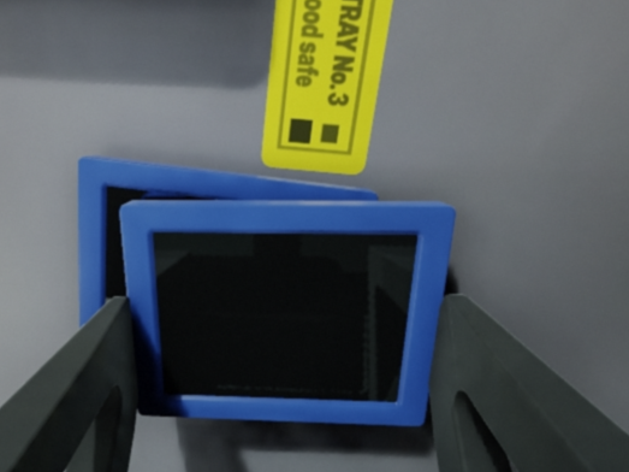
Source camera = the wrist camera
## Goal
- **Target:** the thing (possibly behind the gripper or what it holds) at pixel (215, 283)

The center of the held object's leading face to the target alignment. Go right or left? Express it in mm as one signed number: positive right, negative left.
-13.0
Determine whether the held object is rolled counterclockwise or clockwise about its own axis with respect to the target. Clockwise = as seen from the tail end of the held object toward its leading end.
counterclockwise
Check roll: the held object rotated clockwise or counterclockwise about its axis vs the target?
counterclockwise
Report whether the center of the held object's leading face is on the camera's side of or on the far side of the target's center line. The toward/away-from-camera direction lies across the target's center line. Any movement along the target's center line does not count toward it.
far side
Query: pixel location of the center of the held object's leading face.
(280, 310)
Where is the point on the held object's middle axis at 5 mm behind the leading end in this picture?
(280, 320)
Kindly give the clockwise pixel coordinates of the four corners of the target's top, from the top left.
(74, 153), (382, 191), (338, 396), (76, 358)
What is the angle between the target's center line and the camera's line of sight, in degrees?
20°
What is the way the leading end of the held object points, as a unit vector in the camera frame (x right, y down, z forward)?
[0.07, -0.33, 0.94]
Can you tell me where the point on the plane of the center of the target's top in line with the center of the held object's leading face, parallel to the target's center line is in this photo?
(280, 305)
